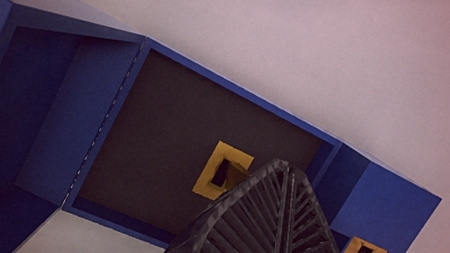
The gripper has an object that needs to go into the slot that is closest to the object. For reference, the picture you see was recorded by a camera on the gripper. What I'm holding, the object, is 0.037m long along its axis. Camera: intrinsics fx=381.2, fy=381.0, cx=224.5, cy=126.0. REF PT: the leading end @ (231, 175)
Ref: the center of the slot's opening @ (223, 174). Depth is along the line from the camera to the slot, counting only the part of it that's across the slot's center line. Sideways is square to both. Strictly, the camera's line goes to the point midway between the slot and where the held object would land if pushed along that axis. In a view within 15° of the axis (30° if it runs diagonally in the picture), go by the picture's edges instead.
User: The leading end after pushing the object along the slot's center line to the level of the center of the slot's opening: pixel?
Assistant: (229, 171)
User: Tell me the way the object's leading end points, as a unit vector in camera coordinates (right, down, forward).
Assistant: [-0.25, -0.13, 0.96]
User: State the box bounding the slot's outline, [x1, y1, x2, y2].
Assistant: [207, 156, 238, 191]
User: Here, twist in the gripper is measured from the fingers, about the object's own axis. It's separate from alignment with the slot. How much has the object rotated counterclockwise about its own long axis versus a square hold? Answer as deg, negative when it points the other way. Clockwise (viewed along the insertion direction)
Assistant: +18
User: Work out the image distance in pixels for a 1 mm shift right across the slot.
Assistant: 2.3
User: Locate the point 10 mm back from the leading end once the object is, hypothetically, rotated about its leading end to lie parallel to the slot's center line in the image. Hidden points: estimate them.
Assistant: (236, 185)
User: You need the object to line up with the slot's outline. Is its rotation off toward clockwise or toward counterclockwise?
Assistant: It's off toward counterclockwise.
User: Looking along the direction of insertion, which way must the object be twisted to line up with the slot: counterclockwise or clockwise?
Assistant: clockwise
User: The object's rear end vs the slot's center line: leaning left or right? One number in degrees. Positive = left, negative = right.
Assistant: -7
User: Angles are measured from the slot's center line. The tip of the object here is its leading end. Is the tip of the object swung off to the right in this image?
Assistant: No.
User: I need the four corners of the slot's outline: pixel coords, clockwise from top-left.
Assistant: (223, 156), (238, 163), (222, 191), (207, 184)
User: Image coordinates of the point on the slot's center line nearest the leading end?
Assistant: (224, 178)
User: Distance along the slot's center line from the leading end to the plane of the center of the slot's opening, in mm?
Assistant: 4.9 mm
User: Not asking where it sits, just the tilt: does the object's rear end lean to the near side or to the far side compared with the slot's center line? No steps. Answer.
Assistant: Near side
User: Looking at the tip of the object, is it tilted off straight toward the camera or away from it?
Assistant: Away
